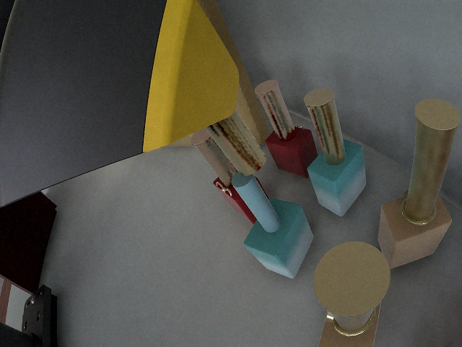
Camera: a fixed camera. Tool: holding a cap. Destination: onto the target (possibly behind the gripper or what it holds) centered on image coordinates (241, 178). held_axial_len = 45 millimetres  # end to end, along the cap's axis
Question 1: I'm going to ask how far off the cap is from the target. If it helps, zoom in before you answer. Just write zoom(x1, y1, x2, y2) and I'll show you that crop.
zoom(220, 110, 330, 220)
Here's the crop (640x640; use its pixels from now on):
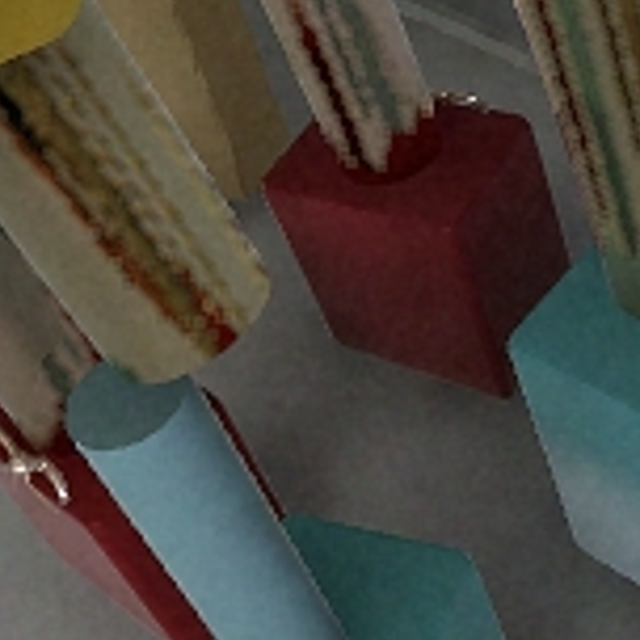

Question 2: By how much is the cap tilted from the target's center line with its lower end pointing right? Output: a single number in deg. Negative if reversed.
4

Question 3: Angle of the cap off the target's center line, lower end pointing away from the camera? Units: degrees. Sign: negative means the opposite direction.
-12

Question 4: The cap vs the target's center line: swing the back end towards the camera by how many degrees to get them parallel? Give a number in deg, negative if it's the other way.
12

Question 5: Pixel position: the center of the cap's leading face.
(189, 318)

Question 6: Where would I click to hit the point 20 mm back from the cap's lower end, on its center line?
(25, 85)

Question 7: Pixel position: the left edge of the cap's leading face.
(113, 371)

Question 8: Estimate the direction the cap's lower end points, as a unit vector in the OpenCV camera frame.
[0.54, 0.71, 0.46]

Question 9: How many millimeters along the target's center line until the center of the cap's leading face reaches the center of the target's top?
2.1 mm

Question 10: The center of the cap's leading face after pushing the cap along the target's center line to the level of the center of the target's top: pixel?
(201, 339)
